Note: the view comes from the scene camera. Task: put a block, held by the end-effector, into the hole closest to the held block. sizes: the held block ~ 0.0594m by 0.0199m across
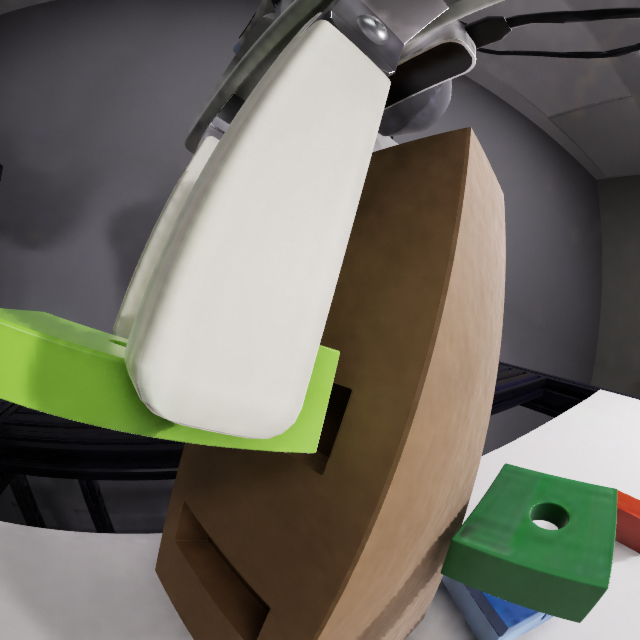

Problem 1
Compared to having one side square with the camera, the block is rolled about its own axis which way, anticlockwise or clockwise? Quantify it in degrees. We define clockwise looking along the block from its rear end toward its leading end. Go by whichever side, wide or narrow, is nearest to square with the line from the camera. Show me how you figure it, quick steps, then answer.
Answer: Across its leading end, its midline runs from [247, 414] to [265, 341]
Square to the camera, that would run from [248, 415] to [263, 341]
So it's rolled about 3° clockwise
Answer: Clockwise, 3°
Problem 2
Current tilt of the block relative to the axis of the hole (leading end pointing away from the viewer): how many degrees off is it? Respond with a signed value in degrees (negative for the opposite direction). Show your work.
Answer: If it were straight, the block would be seen about 56° from end-on
It's seen about 61° from end-on
Its rear end leans 61 - 56 = 5° away from the viewer, so its leading end points toward the viewer
Answer: -5
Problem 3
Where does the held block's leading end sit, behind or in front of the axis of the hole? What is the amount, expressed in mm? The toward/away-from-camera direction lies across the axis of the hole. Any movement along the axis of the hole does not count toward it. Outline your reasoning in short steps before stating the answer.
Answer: Leading end at [255, 378], hole at [264, 398]
Gap along the axis ≈ 10.8 mm
Pushed straight in, it lands at [286, 387]
Its miss has a component of 18.0 px toward the viewer
Scale that way ≈ 2.12 px/mm
Offset = 18.0 / 2.12 = 8.5 mm
Answer: In front, 8.5 mm
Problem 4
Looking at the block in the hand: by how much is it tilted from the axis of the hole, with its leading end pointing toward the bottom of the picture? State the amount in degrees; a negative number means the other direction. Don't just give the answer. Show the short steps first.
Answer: Leading end at [255, 378]
50 mm back along its center line: [59, 323]
If it were straight, that would be at [62, 308]
The difference has a component of 14.7 px toward the bottom of the picture
At about 4.92 px/mm, that's 14.7 / 4.92 = 3.0 mm
Its rear end leans asin(3.0 / 50) = 3° that way, so its leading end points toward the top of the picture
Answer: -3
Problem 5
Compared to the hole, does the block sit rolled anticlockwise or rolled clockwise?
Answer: Anticlockwise
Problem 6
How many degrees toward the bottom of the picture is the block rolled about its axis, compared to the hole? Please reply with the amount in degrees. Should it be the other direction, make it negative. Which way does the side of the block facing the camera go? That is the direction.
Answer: -3
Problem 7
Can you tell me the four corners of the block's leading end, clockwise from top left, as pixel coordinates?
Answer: [223, 335], [342, 351], [318, 454], [209, 391]
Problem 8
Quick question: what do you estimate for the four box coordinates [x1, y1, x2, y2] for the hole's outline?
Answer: [213, 347, 352, 475]
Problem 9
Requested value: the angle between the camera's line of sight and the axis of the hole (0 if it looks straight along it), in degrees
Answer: 54°
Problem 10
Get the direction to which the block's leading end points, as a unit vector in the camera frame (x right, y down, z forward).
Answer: [0.74, 0.29, 0.60]
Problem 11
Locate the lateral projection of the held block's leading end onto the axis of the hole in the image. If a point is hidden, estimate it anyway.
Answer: [235, 390]
